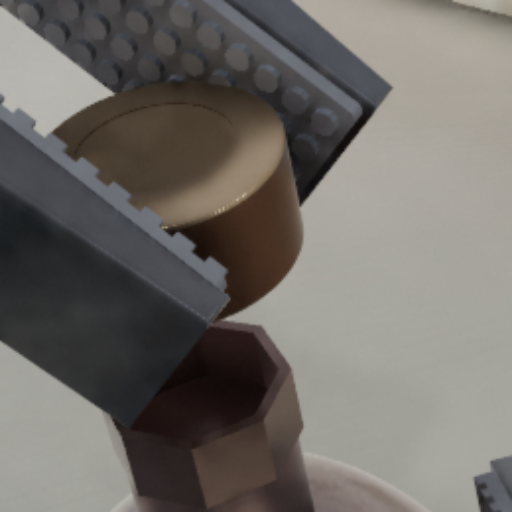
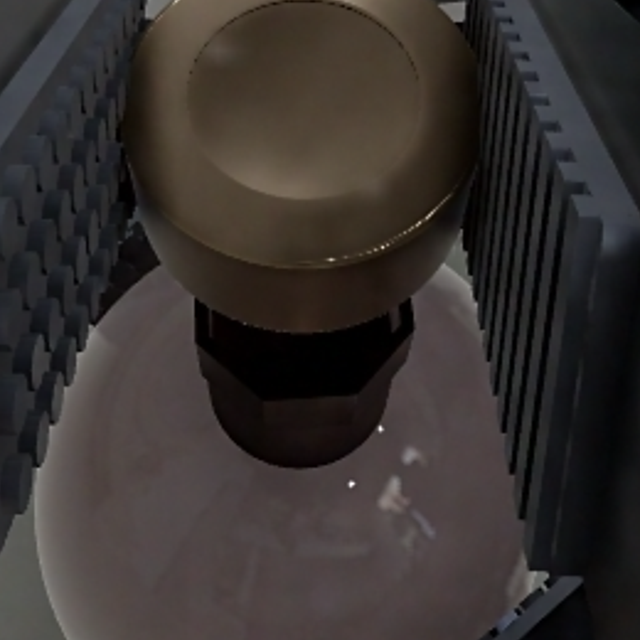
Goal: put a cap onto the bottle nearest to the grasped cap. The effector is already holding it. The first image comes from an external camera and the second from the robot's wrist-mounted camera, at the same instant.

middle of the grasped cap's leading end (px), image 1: [178, 252]
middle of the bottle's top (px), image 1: [193, 380]
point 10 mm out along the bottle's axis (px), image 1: [176, 318]
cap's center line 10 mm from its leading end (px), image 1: [161, 182]
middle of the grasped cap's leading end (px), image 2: [303, 181]
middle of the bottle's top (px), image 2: [304, 292]
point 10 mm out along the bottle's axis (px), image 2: [305, 252]
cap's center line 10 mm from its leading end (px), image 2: [303, 123]
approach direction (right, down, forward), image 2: [-0.05, 0.49, 0.87]
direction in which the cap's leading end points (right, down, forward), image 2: [-0.03, 0.49, 0.87]
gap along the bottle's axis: 20.1 mm
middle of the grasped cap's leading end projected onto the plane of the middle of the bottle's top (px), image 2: [300, 272]
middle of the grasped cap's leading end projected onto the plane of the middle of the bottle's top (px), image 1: [211, 381]
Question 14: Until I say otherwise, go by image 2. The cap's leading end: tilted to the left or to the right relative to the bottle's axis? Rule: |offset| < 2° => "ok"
ok
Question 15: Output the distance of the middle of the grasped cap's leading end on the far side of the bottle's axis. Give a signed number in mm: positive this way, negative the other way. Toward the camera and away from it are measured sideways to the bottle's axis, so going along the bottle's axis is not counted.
+2.3
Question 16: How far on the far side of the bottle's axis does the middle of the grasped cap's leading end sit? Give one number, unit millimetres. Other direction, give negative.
+2.3
